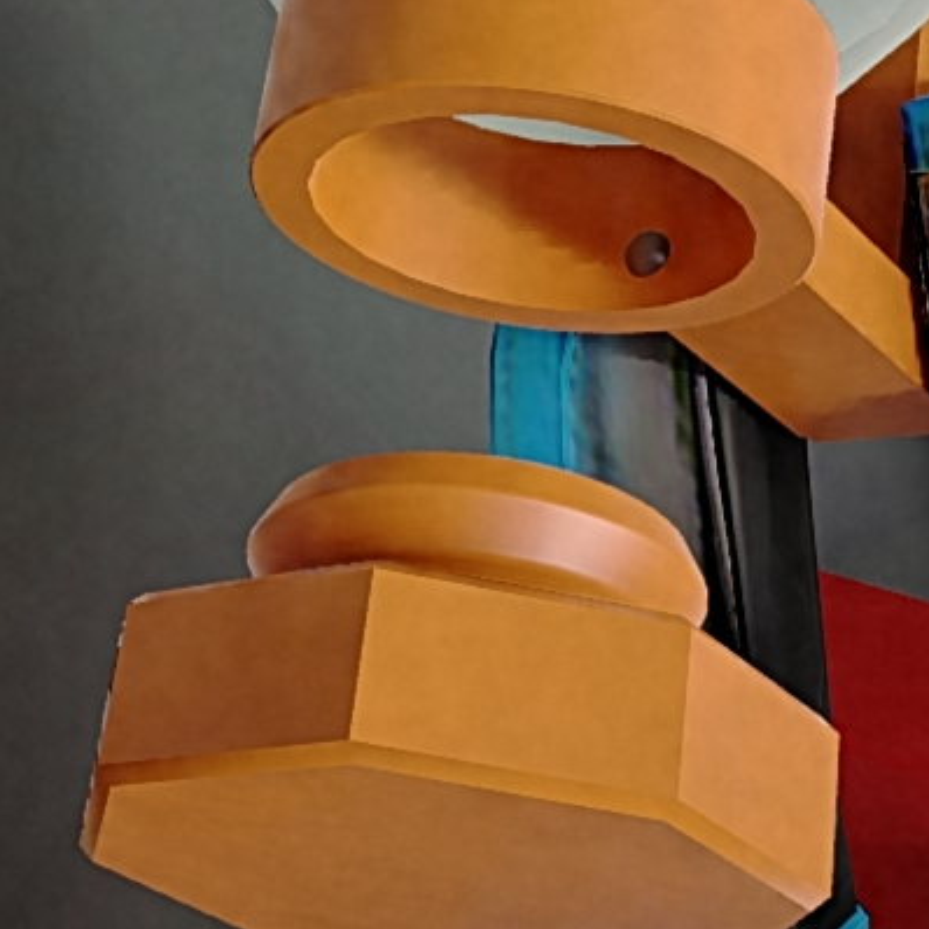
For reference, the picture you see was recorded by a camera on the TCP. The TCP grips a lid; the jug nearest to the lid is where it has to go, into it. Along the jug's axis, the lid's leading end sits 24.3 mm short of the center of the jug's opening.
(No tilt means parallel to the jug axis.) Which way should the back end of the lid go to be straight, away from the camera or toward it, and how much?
Away from the camera, 6 degrees.

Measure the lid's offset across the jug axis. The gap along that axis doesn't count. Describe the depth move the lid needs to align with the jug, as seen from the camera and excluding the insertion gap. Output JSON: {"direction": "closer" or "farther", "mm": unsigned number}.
{"direction": "farther", "mm": 2.0}

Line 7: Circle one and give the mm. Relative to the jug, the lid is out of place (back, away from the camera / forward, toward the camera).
Forward, toward the camera, 2.0 mm

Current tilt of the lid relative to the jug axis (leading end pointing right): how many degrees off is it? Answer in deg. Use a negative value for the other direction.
-2

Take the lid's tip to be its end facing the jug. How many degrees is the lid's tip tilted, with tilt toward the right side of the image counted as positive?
-2°

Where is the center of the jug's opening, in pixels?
(530, 220)

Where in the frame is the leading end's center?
(480, 541)

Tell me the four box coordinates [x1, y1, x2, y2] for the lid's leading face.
[263, 446, 700, 623]

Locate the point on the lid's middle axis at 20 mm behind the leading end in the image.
(443, 837)

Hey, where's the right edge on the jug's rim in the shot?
(755, 254)

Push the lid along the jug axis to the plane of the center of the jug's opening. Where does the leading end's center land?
(531, 208)
